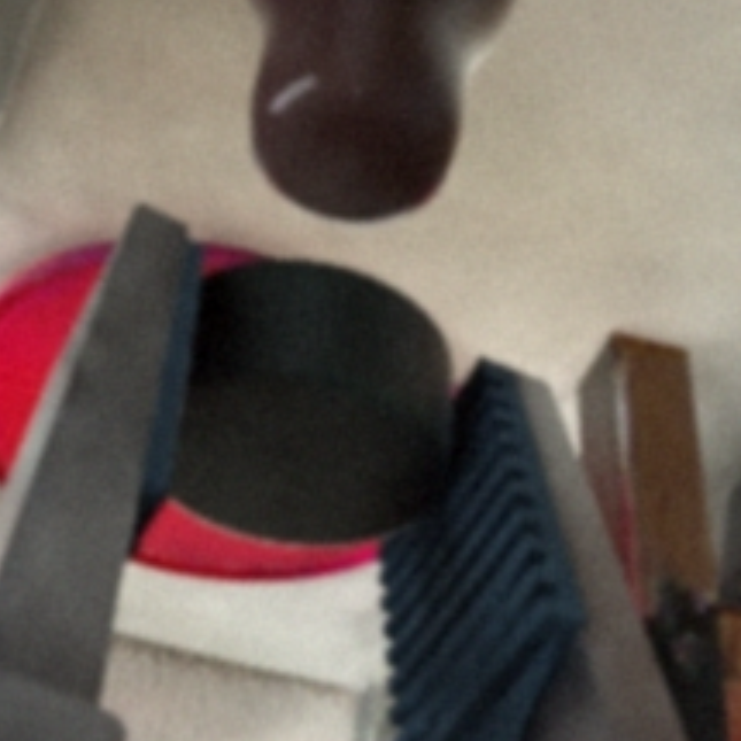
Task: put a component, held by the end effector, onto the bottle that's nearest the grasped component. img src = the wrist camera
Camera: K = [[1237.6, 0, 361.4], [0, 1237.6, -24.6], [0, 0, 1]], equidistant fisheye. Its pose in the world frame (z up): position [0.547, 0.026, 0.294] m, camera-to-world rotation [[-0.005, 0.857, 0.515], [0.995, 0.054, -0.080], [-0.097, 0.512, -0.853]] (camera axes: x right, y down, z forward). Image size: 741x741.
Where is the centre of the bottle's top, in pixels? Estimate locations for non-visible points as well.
(348, 164)
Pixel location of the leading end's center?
(306, 357)
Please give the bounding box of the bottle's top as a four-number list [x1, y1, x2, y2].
[262, 94, 435, 228]
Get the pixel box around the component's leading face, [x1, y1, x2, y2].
[161, 254, 453, 443]
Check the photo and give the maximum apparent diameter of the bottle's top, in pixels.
176 px
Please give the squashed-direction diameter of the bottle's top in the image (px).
133 px
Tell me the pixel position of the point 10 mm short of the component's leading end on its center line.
(292, 431)
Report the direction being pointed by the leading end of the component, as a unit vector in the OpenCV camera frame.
[0.10, -0.54, 0.84]
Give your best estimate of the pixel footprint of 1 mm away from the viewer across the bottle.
6.3
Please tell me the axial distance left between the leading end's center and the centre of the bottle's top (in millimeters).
28.3 mm
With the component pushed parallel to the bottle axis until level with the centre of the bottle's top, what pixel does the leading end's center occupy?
(335, 186)
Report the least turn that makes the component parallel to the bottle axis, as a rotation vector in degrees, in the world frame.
[0, -2, 0]
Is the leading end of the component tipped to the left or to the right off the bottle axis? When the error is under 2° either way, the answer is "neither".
neither
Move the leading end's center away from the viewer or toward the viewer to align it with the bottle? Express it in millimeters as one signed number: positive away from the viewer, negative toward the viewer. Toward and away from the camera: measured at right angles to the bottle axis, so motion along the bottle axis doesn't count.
-3.9
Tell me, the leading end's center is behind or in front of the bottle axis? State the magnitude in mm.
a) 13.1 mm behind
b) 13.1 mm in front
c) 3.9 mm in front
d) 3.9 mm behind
d
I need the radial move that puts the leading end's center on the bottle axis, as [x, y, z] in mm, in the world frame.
[-3.8, 1.6, 0.0]
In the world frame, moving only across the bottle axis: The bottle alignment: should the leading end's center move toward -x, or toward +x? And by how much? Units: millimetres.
-x, 3.8 mm
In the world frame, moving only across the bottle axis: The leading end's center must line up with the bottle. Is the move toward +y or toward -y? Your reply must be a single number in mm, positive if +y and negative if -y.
1.6
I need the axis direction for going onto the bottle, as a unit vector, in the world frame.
[0.00, 0.00, -1.00]
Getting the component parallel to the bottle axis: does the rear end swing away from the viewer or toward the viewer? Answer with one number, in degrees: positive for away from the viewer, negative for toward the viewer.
-2
